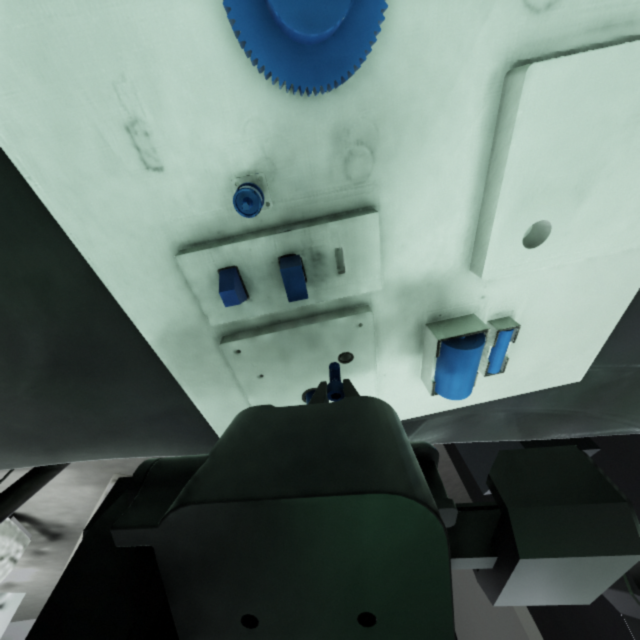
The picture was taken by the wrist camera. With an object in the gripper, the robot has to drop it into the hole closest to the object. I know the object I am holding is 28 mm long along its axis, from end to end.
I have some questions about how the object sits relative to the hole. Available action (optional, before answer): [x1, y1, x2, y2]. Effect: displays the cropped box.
[280, 330, 380, 430]
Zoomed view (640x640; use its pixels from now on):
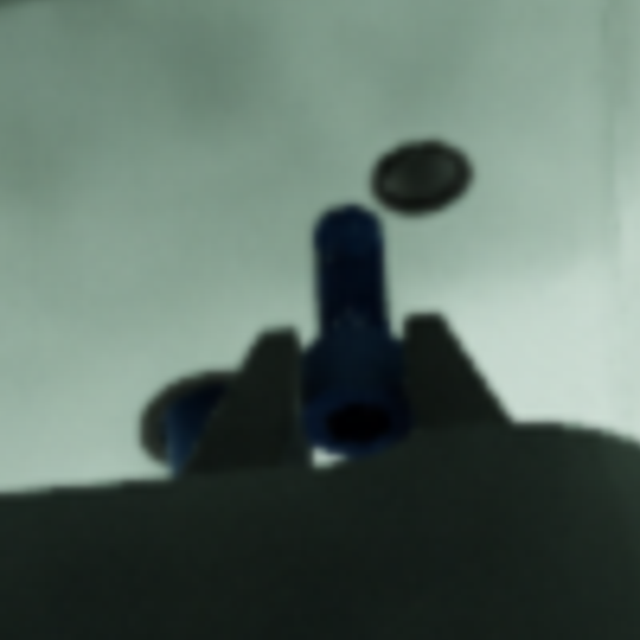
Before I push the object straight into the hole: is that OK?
Not yet. Tilt the object's tail end 7 degrees right, pivoting on its leading end. Move the object 10.0 mm right and 6.0 mm away from the camera. Then guide it straight in.
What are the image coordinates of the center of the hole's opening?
(421, 178)
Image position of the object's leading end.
(347, 226)
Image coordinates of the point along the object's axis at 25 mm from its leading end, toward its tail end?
(357, 401)
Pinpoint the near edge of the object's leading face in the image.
(340, 202)
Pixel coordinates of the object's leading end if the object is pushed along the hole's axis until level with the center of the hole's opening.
(332, 165)
